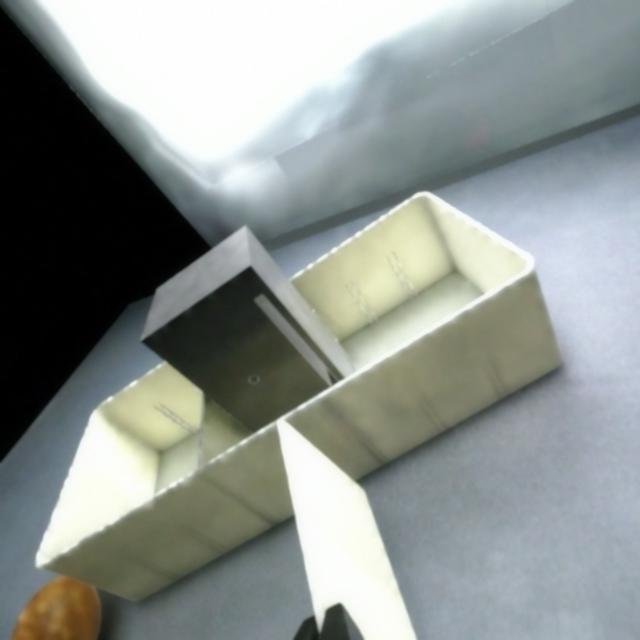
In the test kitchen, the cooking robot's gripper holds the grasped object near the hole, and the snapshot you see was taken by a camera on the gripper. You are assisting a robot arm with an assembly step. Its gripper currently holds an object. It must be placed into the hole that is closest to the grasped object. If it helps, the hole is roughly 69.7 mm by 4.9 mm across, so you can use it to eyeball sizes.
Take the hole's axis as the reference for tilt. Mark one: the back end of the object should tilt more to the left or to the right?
left
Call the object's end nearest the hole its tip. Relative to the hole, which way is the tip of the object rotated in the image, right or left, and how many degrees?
Left, 2 degrees
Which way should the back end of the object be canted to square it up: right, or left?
It should be canted left.
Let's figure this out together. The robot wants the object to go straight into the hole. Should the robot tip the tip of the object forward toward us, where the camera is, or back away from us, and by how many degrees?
Back away from us, 6 degrees.
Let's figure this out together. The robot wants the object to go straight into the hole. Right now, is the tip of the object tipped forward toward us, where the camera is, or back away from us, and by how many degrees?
Forward toward us, 6 degrees.
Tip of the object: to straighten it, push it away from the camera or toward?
Away
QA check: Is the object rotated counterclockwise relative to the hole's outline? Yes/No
No
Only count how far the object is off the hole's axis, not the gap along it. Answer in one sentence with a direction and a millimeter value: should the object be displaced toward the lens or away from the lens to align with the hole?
It should be displaced 1.5 mm toward the lens.
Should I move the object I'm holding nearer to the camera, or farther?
I should move it nearer.
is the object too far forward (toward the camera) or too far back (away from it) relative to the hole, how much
too far back, 1.5 mm
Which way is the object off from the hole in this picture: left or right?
left
